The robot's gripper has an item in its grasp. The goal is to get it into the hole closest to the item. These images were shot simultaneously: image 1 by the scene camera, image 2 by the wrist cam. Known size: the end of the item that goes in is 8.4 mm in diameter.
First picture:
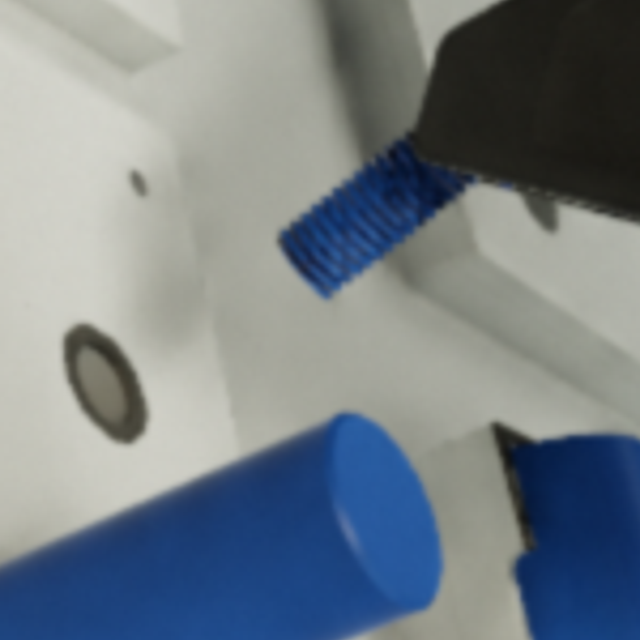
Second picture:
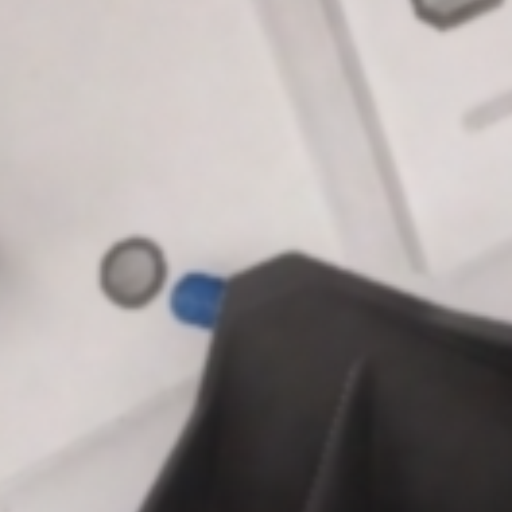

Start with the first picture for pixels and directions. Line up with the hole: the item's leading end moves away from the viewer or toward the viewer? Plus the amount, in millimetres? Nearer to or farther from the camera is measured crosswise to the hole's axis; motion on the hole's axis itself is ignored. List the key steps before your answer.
The first picture: leading end at (302, 266), hole at (106, 383)
The second picture: leading end at (190, 297), hole at (133, 272)
Let g be the gap along the axis, d the offset away from the first picture's camera, and s the offset downward in the first picture
s ≈ -2.5 mm
In the first picture it looks 21.0 mm out along the axis: 0.88 g + 0.47 d = 21.0
In the second picture it looks 9.5 mm out along the axis: 0.39 g + 0.92 d + 0.06 s = 9.5
Solving: g = 23.6 mm, d = 0.5 mm
Answer: 0.5 mm toward

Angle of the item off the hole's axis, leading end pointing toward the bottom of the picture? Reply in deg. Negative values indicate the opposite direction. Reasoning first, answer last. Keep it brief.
Leading end at (302, 266)
10 mm back along its center line: (383, 202)
If it were straight, that would be at (392, 225)
The difference has a component of 24.3 px toward the top of the picture
At about 10.44 px/mm, that's 24.3 / 10.44 = 2.3 mm
Its back end leans asin(2.3 / 10) = 13° that way, so its leading end points toward the bottom of the picture
Answer: 13

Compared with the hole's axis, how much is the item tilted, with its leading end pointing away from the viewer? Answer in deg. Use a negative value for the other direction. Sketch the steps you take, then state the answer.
If it were straight, the item would be seen about 67° from end-on
It's seen about 79° from end-on
Its back end leans 79 - 67 = 12° away from the viewer, so its leading end points toward the viewer
Answer: -12

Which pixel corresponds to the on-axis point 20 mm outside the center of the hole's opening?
(279, 305)

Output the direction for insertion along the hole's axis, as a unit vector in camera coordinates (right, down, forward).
[-0.90, 0.39, 0.18]

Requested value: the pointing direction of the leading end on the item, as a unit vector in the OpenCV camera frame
[-0.79, 0.62, 0.01]

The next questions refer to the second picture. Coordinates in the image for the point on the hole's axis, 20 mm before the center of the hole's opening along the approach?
(171, 302)

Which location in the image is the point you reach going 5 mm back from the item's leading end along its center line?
(209, 302)

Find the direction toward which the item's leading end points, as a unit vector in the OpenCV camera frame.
[-0.69, -0.20, 0.70]

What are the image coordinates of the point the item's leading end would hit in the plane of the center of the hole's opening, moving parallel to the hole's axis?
(143, 262)

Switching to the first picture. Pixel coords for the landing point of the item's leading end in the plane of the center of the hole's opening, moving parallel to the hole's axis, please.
(97, 360)

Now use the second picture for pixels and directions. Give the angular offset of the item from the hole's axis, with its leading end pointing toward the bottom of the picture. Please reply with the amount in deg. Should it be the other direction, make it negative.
3

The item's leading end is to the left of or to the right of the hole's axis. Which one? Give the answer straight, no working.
Right

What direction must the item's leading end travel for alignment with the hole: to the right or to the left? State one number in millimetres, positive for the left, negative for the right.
2.0
